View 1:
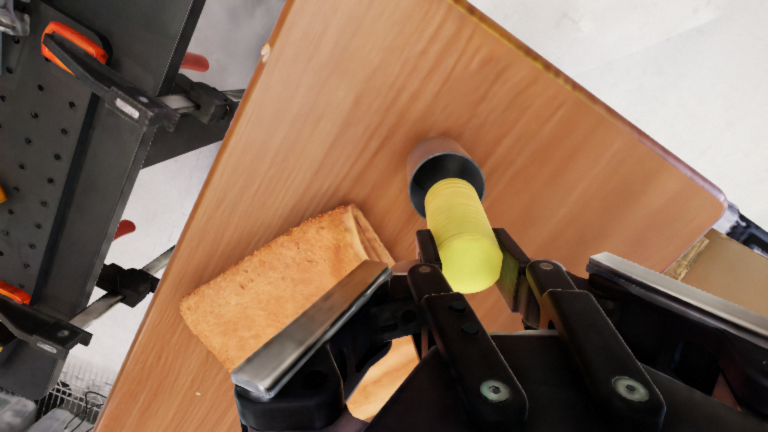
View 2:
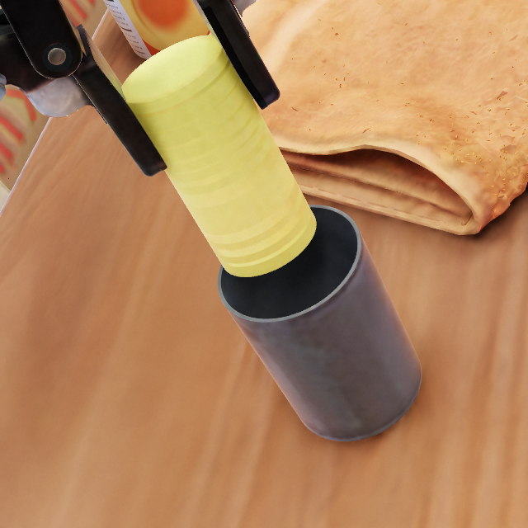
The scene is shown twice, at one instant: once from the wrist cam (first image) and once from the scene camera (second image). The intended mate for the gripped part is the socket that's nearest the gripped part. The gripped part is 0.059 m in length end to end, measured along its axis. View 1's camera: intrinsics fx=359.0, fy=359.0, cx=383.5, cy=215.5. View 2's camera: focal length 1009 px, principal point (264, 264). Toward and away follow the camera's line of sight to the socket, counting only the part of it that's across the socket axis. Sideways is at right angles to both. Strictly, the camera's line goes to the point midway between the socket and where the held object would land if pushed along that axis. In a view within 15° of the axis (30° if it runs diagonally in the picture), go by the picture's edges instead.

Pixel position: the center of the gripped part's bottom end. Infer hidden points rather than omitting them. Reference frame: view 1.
(451, 201)

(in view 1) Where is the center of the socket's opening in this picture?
(446, 190)

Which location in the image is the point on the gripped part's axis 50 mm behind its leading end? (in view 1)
(465, 254)

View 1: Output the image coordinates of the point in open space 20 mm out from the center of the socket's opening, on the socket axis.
(451, 201)

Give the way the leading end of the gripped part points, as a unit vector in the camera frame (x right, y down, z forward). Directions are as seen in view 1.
[0.04, -0.49, 0.87]

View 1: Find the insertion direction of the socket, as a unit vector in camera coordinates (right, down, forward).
[0.04, -0.36, 0.93]

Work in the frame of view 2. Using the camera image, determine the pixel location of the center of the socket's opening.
(287, 260)

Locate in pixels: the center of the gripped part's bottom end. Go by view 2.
(269, 241)

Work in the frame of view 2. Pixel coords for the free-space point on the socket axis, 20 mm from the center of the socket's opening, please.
(260, 212)

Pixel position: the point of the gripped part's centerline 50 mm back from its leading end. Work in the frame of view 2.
(187, 97)

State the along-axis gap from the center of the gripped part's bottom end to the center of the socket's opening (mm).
4.8 mm

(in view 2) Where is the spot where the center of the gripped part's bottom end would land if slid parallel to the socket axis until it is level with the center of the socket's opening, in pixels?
(275, 253)

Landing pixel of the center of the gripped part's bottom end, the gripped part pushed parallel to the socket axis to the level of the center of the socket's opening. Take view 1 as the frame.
(449, 199)

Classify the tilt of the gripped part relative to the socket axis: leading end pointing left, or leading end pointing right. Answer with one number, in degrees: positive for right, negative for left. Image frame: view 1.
4

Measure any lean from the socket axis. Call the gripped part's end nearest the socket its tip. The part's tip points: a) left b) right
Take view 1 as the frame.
b

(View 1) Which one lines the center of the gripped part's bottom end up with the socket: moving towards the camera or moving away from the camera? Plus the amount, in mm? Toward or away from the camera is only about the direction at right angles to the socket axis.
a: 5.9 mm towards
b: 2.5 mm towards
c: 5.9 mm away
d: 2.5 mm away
a

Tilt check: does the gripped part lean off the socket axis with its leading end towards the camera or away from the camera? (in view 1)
Towards

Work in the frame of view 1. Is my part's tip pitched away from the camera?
No.

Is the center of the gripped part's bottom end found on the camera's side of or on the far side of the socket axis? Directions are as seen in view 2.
Far side
